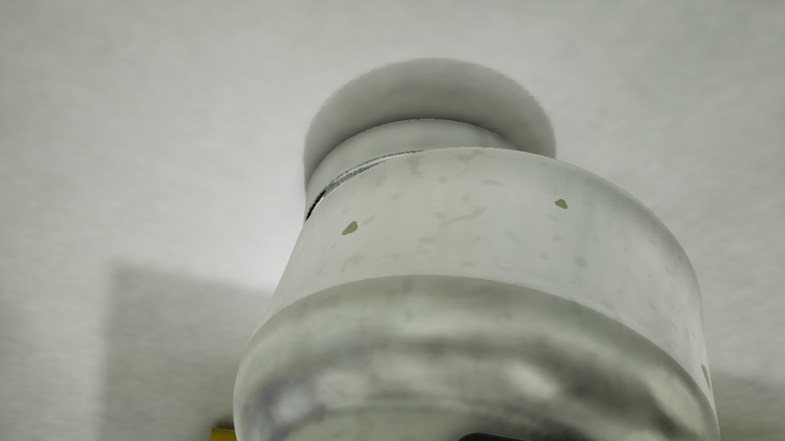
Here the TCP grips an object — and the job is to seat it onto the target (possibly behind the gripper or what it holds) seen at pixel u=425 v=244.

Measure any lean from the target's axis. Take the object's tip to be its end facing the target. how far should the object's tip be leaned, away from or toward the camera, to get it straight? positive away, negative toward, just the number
-6°

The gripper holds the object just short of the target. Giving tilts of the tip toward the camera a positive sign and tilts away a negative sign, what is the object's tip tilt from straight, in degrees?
-6°

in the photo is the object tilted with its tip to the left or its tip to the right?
right

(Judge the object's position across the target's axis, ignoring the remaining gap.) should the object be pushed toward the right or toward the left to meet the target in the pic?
toward the left

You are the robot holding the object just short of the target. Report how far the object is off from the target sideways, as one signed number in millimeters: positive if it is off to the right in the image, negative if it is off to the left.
+14 mm

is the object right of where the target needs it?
yes

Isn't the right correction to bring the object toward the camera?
No

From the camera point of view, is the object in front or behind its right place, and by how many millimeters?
In front, 31 mm

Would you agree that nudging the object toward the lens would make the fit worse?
Yes
